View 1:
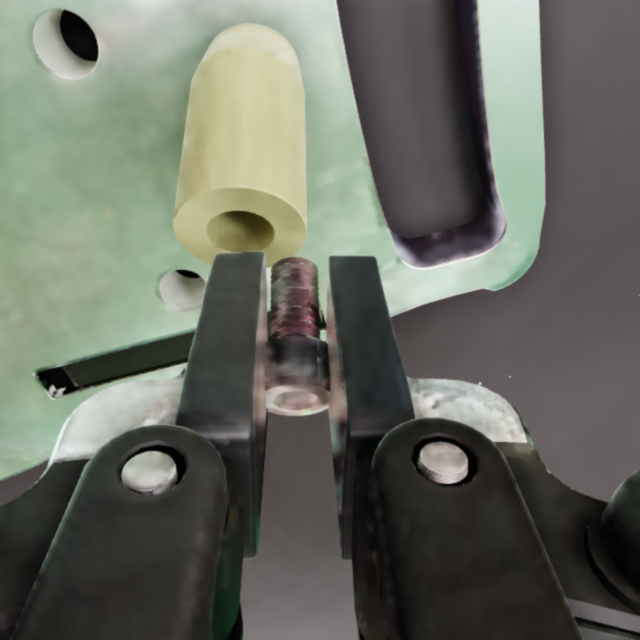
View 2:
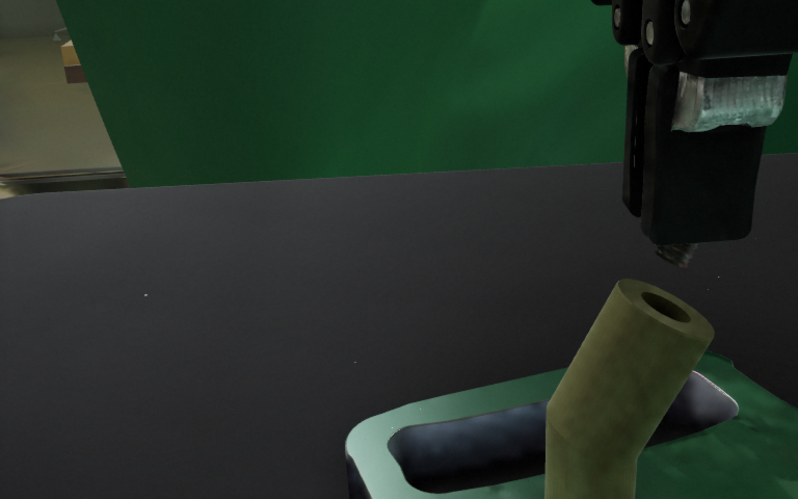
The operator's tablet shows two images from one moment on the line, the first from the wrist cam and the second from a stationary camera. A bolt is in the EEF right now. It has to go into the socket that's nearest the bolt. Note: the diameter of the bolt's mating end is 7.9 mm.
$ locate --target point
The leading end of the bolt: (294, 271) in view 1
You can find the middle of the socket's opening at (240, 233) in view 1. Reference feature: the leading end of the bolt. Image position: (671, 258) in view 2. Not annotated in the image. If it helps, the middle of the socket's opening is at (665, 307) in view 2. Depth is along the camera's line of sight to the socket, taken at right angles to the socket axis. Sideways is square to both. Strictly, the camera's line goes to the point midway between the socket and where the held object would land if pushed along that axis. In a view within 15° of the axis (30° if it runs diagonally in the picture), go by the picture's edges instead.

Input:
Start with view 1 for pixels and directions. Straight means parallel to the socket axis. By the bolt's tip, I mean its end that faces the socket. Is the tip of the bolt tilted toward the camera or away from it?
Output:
away
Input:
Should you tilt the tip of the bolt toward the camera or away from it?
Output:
toward
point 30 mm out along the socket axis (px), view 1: (231, 393)
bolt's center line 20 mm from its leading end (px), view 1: (295, 379)
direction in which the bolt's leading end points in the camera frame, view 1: [-0.03, -0.85, 0.53]
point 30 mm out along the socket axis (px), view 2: (738, 186)
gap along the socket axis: 8.0 mm
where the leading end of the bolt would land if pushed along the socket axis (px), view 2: (653, 288)
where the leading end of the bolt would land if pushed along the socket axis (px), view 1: (294, 233)
